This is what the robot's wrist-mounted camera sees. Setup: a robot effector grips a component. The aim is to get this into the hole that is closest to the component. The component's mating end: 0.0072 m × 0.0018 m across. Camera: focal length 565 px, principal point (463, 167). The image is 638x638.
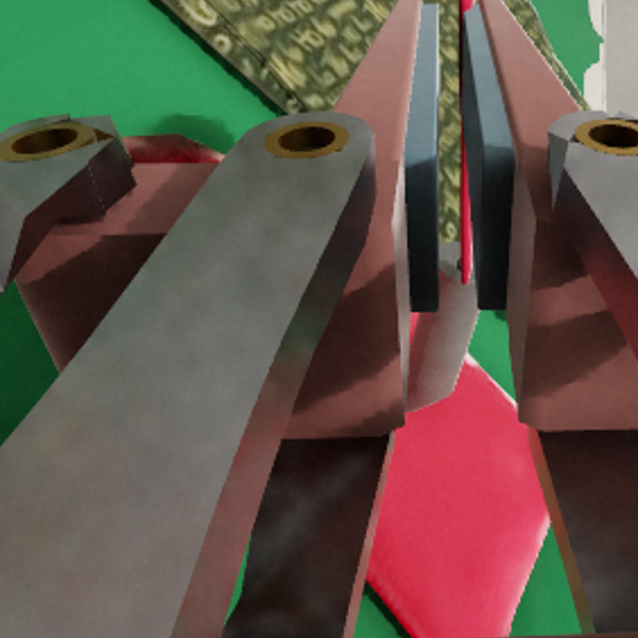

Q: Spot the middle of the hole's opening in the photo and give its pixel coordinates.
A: (463, 260)

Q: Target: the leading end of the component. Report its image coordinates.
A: (466, 277)

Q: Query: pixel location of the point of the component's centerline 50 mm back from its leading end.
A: (468, 55)

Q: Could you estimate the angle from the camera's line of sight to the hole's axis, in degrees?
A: 52 degrees

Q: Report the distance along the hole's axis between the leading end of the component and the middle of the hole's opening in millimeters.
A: 1.7 mm

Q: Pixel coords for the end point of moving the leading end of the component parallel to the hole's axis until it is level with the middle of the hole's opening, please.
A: (464, 283)

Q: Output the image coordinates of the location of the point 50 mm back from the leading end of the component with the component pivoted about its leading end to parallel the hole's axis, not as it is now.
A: (528, 69)

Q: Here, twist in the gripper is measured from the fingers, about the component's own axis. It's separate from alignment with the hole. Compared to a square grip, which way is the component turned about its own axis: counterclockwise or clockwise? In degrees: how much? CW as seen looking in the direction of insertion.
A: Can't tell exactly from this view: somewhere between 36 degrees clockwise and 8 degrees clockwise. I'd look again from closer, or from another side.

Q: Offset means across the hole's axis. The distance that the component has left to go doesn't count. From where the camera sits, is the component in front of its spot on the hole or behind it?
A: in front

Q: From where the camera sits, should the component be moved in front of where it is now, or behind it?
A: behind

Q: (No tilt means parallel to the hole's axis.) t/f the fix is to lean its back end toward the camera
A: true

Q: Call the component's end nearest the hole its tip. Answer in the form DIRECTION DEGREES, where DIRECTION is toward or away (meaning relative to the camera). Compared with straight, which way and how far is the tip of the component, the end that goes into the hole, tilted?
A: toward 4

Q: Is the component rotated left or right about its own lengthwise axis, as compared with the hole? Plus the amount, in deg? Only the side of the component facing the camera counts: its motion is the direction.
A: Hard to tell from this view: probably between 15 degrees left and 13 degrees right. A closer look or another angle would help.

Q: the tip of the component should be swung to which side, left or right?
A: left
